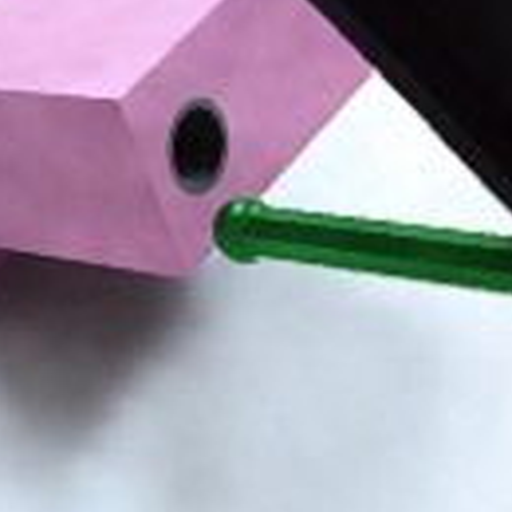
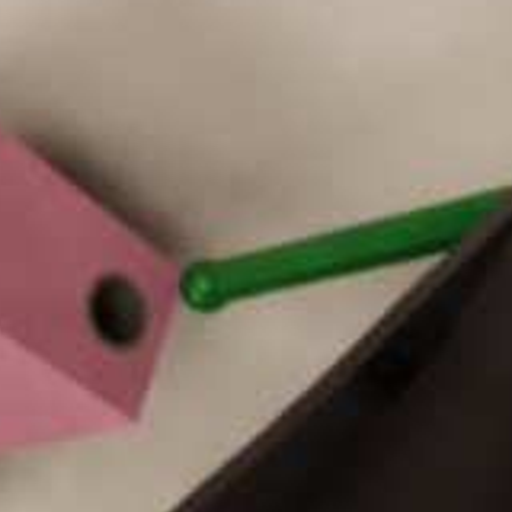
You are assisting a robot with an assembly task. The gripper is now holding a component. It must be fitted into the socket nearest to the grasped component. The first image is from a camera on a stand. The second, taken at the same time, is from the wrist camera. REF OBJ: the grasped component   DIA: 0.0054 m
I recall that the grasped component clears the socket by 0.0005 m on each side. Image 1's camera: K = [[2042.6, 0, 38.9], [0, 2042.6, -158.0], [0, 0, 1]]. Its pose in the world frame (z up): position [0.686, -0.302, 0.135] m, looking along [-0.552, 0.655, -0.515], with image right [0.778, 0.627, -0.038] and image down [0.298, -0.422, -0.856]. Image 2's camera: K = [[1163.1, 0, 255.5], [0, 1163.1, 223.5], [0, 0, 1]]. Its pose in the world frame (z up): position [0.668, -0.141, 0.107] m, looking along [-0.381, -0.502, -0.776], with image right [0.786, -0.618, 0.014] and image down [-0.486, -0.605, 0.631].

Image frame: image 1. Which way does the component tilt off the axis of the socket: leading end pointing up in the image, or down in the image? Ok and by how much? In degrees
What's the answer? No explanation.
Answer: 0°

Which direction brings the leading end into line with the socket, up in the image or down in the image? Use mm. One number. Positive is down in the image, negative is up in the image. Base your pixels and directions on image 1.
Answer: -6.3

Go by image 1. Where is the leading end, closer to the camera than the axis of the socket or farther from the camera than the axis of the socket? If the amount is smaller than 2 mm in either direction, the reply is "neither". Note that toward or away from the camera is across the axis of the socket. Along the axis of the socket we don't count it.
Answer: neither
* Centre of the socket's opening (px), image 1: (198, 146)
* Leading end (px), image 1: (219, 227)
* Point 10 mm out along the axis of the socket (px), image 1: (295, 156)
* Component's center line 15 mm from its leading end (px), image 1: (371, 247)
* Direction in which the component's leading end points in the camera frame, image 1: [-0.70, 0.03, 0.72]
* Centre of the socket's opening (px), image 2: (117, 311)
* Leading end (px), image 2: (187, 290)
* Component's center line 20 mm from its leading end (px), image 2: (349, 251)
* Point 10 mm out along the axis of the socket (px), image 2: (191, 291)
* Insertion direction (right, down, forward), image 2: [-0.74, 0.23, 0.63]
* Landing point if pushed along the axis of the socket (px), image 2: (161, 297)
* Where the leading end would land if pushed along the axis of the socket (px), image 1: (185, 222)

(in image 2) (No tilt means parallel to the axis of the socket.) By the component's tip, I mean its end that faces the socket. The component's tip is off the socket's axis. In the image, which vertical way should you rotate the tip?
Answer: Down
